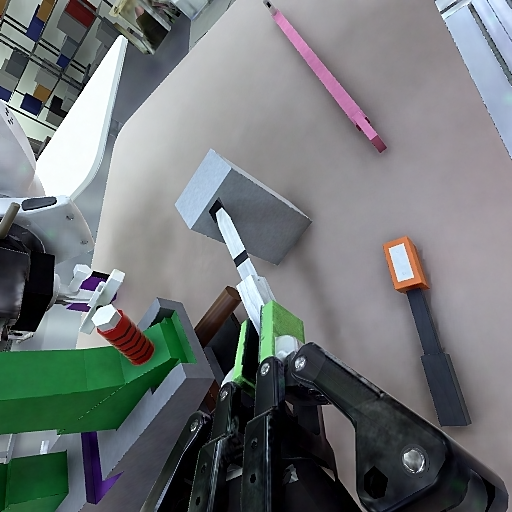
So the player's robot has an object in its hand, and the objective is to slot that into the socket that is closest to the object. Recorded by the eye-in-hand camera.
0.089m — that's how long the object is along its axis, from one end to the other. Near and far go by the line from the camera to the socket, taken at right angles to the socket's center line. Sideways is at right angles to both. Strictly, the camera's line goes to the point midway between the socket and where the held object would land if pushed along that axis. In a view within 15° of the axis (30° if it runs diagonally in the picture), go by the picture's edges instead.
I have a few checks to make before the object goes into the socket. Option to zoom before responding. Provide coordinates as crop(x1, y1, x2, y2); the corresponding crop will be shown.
crop(170, 180, 270, 280)
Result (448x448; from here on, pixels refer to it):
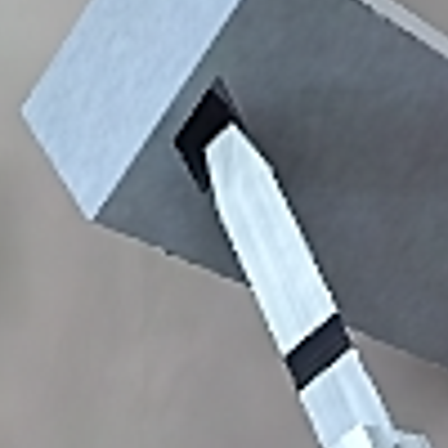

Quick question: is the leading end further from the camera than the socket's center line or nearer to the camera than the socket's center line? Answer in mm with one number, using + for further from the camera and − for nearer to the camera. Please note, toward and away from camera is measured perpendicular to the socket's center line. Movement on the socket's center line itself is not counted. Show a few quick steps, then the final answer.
Leading end at (222, 144), socket at (211, 136)
Gap along the axis ≈ 3.4 mm
Pushed straight in, it lands at (213, 133)
Its miss has a component of 0.5 px nearer to the camera
Scale that way ≈ 5.46 px/mm
Offset = 0.5 / 5.46 = 0.1 mm
Answer: -0.1

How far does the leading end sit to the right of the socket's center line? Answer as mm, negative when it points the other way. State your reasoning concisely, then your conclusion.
Leading end at (222, 144), socket at (211, 136)
Gap along the axis ≈ 3.4 mm
Pushed straight in, it lands at (213, 133)
Its miss has a component of 3.6 px to the right
Scale that way ≈ 6.68 px/mm
Offset = 3.6 / 6.68 = 0.5 mm
Answer: 0.5

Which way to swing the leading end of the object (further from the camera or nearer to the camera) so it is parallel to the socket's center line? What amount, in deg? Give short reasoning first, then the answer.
If it were straight, the object would be seen about 37° from end-on
It's seen about 52° from end-on
Its back end leans 52 - 37 = 15° further from the camera, so its leading end points nearer to the camera
Answer: Further, 15 degrees

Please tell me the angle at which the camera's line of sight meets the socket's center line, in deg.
37 degrees

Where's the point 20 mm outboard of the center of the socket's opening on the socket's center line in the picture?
(265, 204)

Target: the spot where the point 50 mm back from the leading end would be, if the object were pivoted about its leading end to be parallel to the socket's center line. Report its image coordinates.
(377, 337)
